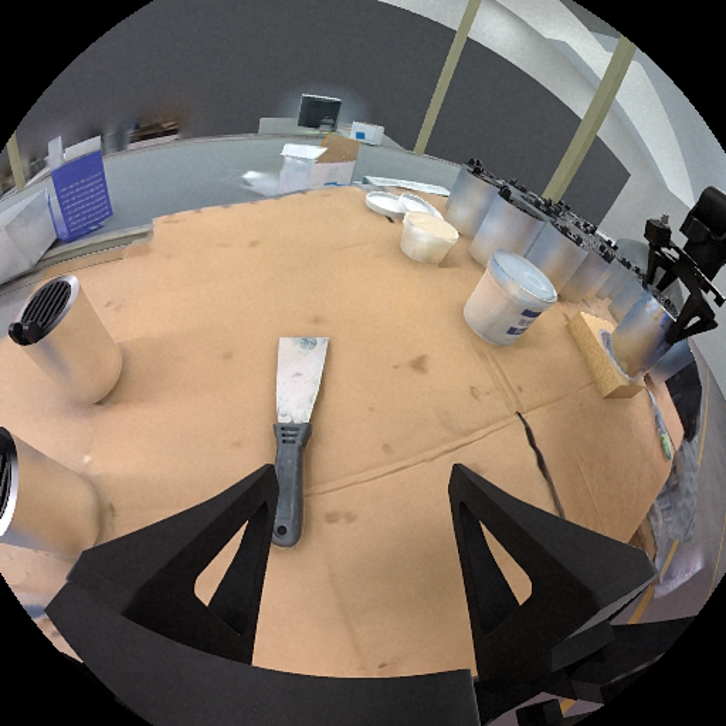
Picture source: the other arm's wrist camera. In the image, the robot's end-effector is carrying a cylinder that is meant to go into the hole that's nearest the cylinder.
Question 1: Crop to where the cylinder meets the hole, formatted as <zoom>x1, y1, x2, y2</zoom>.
<zoom>546, 270, 726, 450</zoom>
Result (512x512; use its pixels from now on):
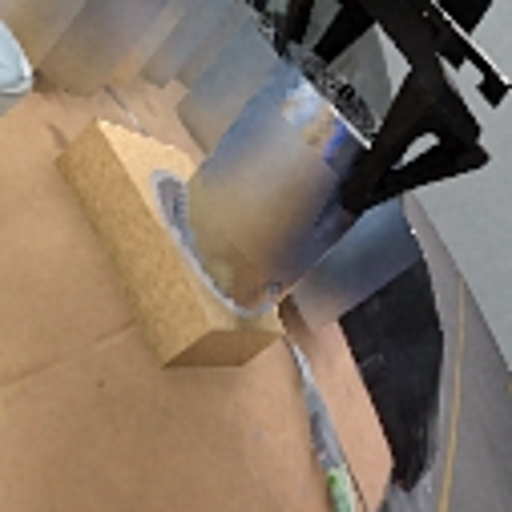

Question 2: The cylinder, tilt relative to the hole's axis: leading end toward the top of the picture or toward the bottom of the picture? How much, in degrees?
5° down

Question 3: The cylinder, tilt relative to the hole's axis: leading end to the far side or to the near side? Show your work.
If it were straight, the cylinder would be seen about 73° from end-on
It's seen about 66° from end-on
Its top leans 73 - 66 = 7° to the near side, so its leading end points to the far side
So: Far side

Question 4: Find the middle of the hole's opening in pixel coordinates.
[207, 240]

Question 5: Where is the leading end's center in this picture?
[226, 249]

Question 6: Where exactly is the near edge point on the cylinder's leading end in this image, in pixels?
[203, 271]

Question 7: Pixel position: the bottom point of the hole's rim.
[248, 303]

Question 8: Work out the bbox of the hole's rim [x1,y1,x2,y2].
[158, 178, 250, 306]

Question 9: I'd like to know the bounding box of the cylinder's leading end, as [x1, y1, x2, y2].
[173, 190, 275, 313]

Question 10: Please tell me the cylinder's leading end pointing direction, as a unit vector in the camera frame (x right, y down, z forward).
[-0.09, 0.62, 0.78]

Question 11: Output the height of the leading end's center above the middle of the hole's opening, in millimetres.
7.2

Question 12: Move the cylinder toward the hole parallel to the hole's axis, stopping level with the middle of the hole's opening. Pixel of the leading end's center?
[217, 257]

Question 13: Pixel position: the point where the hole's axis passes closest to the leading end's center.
[215, 232]
